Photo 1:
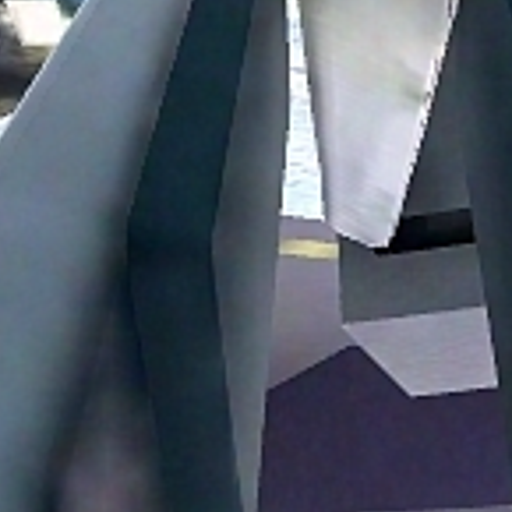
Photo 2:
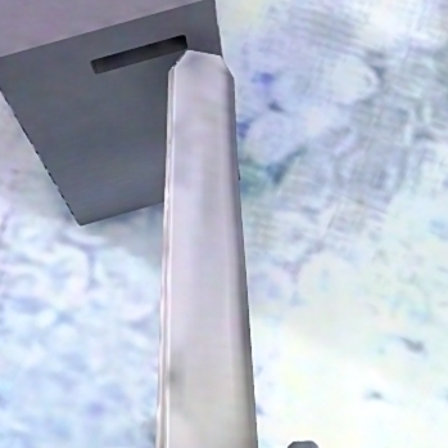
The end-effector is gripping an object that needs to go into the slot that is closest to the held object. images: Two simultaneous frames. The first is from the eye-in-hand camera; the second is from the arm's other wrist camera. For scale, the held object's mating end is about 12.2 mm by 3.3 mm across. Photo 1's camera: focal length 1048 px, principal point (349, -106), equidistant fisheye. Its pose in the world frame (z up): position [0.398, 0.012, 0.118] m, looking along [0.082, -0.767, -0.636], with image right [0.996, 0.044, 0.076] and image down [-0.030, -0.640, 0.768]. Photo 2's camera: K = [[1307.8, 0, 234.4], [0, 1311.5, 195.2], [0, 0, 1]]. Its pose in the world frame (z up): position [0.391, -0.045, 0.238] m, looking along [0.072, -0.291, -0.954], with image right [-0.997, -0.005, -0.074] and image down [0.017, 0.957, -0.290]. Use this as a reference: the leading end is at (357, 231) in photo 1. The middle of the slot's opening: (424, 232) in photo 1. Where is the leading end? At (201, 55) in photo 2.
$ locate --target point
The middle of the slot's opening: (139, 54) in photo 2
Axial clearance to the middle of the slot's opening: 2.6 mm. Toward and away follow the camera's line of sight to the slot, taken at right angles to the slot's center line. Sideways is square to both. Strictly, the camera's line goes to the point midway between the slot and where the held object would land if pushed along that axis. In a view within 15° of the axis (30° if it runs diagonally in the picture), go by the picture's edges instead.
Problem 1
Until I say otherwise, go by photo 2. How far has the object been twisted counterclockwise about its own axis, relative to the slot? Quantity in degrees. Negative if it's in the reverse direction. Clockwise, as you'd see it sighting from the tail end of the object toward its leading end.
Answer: -29

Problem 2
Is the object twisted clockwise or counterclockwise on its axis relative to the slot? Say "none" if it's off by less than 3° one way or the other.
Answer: Clockwise

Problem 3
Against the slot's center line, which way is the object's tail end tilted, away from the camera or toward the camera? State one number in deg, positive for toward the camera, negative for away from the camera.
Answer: 1

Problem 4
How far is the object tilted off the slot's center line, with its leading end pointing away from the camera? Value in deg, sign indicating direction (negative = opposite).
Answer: 1

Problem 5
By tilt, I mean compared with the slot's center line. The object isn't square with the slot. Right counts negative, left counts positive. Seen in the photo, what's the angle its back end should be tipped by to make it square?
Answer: -14°
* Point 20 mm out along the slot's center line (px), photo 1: (394, 174)
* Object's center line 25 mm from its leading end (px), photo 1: (363, 154)
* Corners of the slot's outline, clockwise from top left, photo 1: (371, 221), (475, 206), (479, 242), (373, 257)
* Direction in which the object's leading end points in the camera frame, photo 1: [-0.02, 0.62, 0.78]
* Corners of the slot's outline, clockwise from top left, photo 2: (89, 60), (185, 33), (188, 48), (94, 75)
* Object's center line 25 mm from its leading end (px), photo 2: (204, 225)
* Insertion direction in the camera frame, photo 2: [-0.27, -0.91, 0.30]
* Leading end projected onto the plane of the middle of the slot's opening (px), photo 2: (196, 39)
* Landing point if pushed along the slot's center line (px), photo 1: (362, 238)

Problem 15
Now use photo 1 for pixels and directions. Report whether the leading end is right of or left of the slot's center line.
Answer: Left

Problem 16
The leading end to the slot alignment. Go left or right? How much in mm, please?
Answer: Right, 7 mm
